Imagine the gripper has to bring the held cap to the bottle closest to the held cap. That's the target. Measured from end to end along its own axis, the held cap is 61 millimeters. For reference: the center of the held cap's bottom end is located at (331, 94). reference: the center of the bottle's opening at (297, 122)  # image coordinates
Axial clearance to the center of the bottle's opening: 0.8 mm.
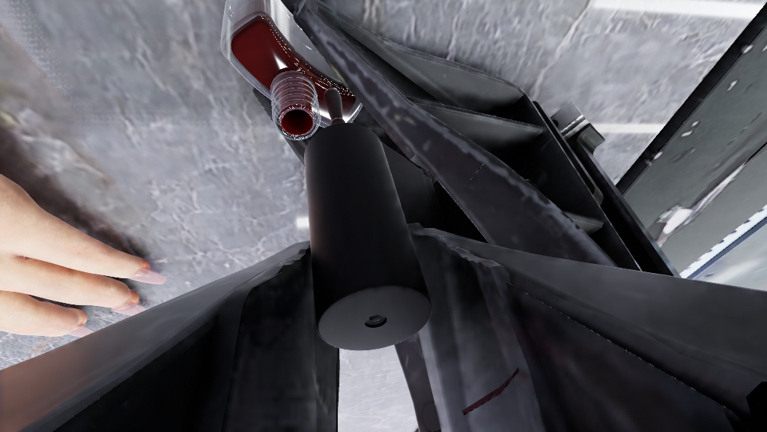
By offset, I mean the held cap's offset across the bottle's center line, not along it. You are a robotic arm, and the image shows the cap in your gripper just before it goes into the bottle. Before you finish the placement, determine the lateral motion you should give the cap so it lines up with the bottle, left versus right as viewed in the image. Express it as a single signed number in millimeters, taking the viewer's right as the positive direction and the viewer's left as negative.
-9 mm
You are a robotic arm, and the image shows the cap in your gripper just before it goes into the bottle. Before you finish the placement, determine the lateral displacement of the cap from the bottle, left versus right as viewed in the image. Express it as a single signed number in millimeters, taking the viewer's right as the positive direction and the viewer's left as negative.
+9 mm
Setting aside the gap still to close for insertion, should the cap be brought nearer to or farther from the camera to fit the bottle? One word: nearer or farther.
farther
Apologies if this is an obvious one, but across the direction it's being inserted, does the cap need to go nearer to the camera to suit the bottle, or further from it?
further
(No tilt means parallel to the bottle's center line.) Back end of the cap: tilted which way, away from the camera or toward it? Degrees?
Toward the camera, 6°
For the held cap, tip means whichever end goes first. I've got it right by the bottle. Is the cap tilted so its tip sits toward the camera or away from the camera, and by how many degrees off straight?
Tip away from the camera, 6°
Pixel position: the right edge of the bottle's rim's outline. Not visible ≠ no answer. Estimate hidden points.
(312, 121)
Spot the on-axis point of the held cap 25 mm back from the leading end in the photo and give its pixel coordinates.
(343, 157)
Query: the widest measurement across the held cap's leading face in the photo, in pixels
17 px
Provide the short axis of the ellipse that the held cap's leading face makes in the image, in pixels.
15 px
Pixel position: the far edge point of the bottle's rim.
(299, 134)
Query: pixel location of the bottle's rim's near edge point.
(295, 110)
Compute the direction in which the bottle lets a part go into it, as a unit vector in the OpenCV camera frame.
[-0.17, -0.76, 0.63]
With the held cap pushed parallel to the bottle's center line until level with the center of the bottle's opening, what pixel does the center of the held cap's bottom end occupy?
(331, 92)
